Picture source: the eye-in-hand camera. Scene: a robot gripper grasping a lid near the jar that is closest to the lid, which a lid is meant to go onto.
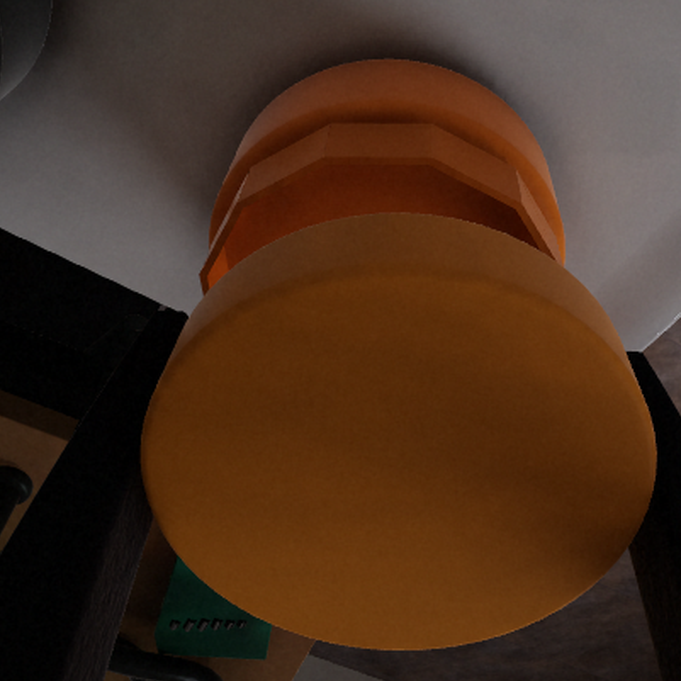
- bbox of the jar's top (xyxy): [201, 156, 566, 437]
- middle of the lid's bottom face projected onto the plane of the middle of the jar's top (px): (404, 326)
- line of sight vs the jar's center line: 40°
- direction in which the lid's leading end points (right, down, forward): [0.01, -0.46, 0.89]
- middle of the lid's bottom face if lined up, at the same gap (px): (375, 401)
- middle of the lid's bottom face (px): (400, 414)

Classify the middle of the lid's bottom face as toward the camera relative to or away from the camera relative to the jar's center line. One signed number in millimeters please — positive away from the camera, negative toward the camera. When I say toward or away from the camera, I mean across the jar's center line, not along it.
+3

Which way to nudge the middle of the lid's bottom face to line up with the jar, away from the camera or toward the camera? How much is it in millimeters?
toward, 3 mm

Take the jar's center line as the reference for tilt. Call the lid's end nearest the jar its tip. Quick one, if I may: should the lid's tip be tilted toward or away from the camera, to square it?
Toward

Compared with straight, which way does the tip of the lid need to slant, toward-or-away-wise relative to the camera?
Toward the camera
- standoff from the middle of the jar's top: 21 mm
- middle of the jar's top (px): (382, 314)

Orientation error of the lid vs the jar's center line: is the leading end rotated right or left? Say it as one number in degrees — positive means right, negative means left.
-1
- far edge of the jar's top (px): (375, 438)
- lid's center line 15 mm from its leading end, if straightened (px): (396, 491)
